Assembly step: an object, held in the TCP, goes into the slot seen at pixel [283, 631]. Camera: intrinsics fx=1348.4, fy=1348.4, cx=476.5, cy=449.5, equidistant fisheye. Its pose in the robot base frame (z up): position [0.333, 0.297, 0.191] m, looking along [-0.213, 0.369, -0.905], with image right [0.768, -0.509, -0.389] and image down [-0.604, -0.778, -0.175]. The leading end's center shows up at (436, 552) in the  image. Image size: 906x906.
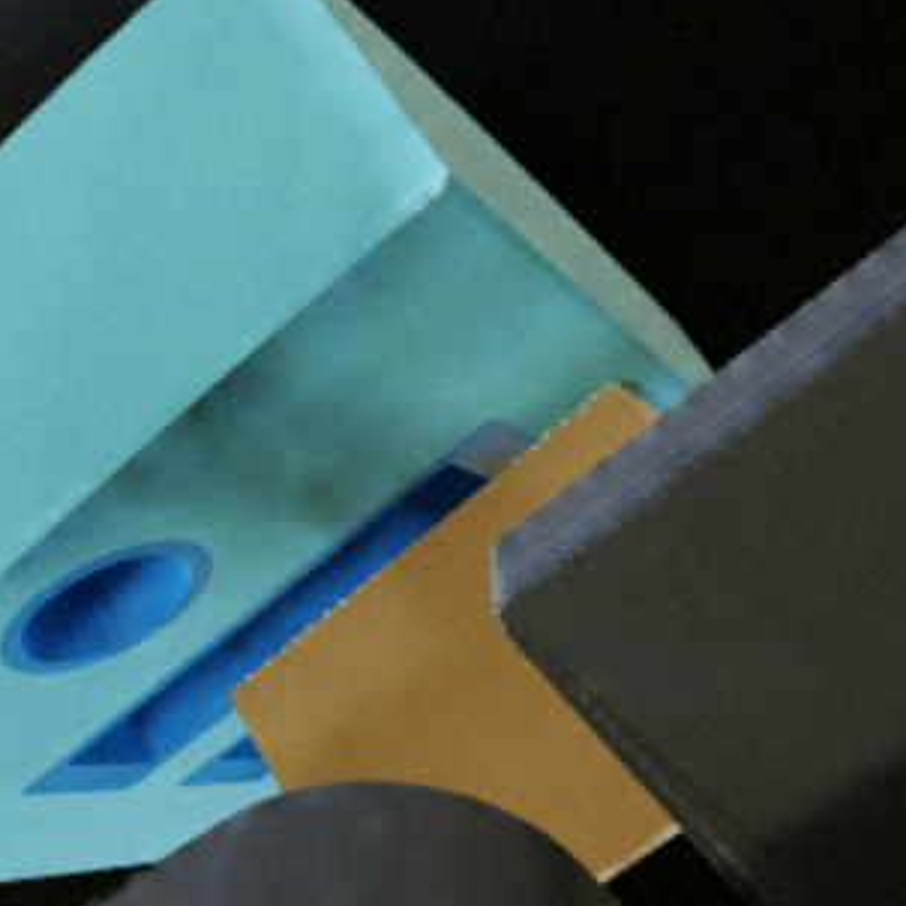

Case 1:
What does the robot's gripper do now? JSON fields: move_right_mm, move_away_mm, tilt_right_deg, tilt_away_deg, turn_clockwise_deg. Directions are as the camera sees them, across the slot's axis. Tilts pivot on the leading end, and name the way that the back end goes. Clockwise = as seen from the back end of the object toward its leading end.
{"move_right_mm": -16.6, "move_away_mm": 4.7, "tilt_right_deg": 0, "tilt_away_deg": 0, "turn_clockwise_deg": 2}
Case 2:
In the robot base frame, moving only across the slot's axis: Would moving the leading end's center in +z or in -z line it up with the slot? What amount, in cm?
0.17 cm +z
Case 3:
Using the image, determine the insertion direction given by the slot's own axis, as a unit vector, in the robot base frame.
[0.00, 1.00, 0.00]
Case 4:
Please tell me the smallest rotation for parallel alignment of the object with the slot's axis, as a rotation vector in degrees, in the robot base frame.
[0, 0, -1]
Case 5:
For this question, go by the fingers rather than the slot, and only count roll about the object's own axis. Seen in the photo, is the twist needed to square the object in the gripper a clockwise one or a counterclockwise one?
It's a clockwise twist.
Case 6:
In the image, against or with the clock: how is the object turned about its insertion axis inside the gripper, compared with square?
against the clock
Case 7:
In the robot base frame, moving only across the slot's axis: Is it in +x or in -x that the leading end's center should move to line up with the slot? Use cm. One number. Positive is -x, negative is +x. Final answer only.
1.71
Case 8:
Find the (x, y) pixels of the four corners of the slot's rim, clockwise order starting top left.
(65, 765), (448, 462), (512, 488), (155, 763)
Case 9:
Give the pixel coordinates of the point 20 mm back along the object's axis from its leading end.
(549, 728)
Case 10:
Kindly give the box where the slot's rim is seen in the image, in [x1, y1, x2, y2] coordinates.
[65, 462, 512, 765]
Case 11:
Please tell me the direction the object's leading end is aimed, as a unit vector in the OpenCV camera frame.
[-0.52, -0.77, 0.37]
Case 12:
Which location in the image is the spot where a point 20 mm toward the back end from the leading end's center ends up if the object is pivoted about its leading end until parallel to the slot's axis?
(547, 729)
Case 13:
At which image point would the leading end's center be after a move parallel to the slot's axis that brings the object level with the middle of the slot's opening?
(423, 530)
